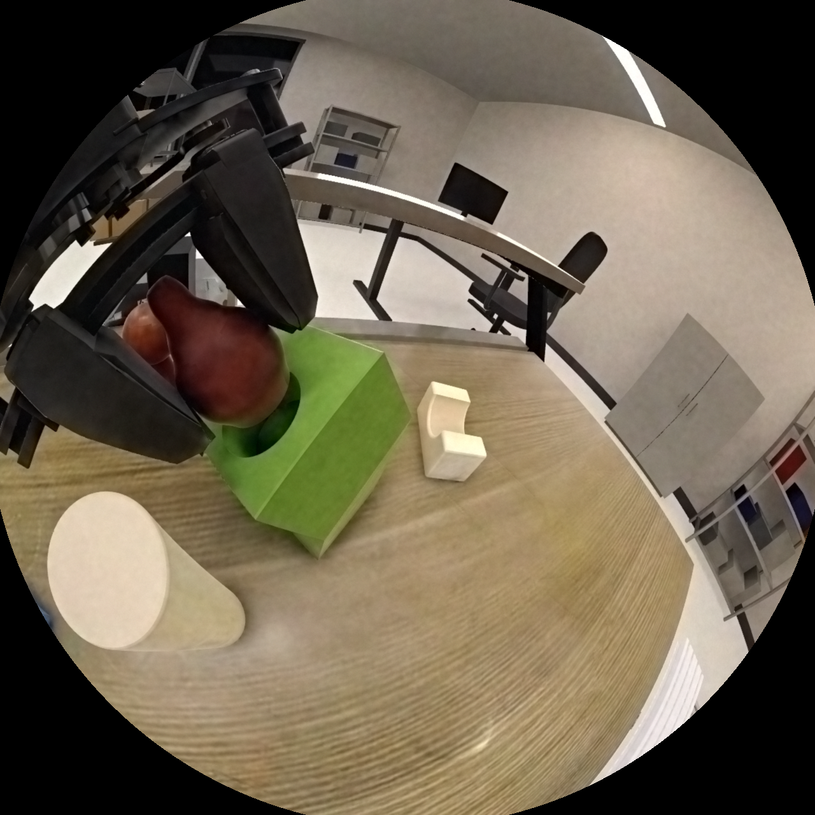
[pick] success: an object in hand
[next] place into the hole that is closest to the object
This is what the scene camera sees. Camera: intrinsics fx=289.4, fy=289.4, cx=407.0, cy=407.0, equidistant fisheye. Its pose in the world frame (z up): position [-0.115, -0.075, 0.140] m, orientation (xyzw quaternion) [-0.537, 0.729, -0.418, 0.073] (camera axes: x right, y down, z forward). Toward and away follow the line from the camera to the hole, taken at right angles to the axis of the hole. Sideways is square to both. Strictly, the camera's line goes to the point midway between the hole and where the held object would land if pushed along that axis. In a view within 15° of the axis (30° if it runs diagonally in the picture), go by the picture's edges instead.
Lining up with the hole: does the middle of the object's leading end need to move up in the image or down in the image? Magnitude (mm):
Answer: down, 4.0 mm
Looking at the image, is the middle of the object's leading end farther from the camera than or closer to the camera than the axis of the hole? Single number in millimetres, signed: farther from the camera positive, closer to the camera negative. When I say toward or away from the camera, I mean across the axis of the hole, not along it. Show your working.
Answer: Leading end at (256, 391), hole at (258, 409)
Gap along the axis ≈ 5.4 mm
Pushed straight in, it lands at (266, 401)
Its miss has a component of 0.6 px closer to the camera
Scale that way ≈ 1.89 px/mm
Offset = 0.6 / 1.89 = 0.3 mm
=> -0.3
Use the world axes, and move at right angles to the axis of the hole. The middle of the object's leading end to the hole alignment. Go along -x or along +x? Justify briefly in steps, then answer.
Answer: Move down in the image ≈ 4.0 mm, along [-0.48, 0.71, -0.52]
Move farther from the camera ≈ 0.3 mm, along [0.88, 0.39, -0.28]
x: 4.0 × -0.48 + 0.3 × 0.88 = -1.7 mm
=> -x
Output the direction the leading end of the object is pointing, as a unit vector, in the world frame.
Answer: [-0.01, -0.60, -0.80]
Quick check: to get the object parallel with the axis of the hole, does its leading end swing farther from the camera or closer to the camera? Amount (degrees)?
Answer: farther, 1°
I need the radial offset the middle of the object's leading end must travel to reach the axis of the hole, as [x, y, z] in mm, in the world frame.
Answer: [-1.6, 3.0, -2.2]
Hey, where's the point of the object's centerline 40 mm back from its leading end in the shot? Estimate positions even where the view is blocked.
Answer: (167, 299)
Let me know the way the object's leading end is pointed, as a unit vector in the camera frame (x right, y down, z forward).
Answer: [0.24, 0.51, 0.83]
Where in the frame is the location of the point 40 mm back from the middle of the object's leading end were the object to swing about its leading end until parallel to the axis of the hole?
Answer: (169, 298)
